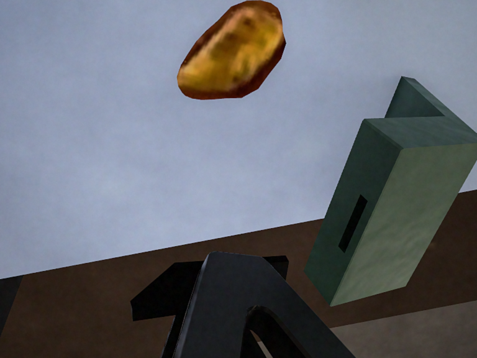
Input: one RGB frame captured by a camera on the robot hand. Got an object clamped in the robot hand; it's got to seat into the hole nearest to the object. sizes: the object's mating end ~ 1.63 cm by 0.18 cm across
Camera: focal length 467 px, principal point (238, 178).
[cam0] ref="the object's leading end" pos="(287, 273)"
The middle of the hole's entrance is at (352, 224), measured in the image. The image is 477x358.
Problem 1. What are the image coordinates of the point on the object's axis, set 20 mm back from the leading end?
(210, 288)
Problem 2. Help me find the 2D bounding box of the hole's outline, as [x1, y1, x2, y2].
[338, 194, 367, 253]
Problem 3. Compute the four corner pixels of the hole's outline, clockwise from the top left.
(360, 194), (367, 201), (344, 253), (338, 246)
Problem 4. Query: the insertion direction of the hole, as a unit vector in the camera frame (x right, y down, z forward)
[0.87, -0.08, 0.48]
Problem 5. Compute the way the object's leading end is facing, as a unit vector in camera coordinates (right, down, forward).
[0.89, -0.08, 0.44]
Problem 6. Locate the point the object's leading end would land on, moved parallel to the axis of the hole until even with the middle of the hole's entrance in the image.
(351, 259)
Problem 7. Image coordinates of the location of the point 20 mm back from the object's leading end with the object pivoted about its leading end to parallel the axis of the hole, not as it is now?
(211, 289)
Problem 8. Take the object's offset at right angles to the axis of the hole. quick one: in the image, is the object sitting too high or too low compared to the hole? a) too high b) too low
b
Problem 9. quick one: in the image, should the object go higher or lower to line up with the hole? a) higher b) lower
a
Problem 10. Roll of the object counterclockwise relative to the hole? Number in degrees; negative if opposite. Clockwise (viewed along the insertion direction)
-8
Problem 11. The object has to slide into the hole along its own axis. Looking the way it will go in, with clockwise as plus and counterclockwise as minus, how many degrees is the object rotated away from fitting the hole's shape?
+8°
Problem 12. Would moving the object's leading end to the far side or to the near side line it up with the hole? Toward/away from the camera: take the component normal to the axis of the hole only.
Near side
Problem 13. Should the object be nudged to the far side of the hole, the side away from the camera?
No
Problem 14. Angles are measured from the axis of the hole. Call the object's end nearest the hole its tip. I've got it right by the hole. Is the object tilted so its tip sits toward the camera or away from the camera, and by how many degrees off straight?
Tip toward the camera, 2°
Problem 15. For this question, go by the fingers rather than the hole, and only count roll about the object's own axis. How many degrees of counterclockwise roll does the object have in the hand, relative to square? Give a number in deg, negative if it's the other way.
0
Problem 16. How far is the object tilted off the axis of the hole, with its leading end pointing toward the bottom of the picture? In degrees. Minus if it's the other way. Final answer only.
1
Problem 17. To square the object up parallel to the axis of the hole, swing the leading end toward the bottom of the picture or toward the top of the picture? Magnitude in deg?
1° up
